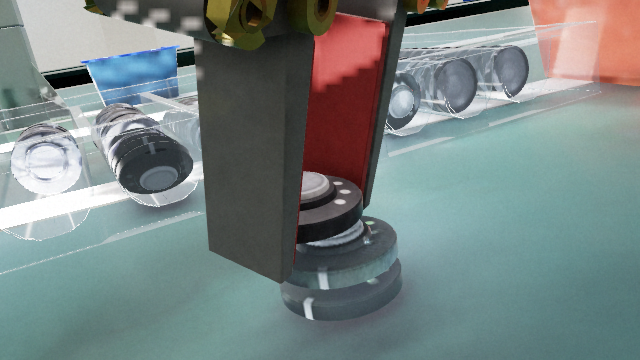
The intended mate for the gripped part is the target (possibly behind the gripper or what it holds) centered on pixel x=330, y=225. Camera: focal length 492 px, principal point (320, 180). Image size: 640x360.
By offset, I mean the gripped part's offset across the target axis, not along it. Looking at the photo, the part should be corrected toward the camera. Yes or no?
Yes
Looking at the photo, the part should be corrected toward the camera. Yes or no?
Yes
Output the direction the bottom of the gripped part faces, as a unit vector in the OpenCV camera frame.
[0.07, 0.93, 0.37]
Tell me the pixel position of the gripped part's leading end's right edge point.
(362, 207)
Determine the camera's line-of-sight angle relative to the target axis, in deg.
66
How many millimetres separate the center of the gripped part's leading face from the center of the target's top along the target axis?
4 mm
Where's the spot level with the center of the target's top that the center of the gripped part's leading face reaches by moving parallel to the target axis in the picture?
(302, 226)
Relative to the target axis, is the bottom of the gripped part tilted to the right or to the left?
Left
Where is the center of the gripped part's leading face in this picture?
(299, 213)
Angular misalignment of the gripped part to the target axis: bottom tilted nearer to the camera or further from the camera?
Further
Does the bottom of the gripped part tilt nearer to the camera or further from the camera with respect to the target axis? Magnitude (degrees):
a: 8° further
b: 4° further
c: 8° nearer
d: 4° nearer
b
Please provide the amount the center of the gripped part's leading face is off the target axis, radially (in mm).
9
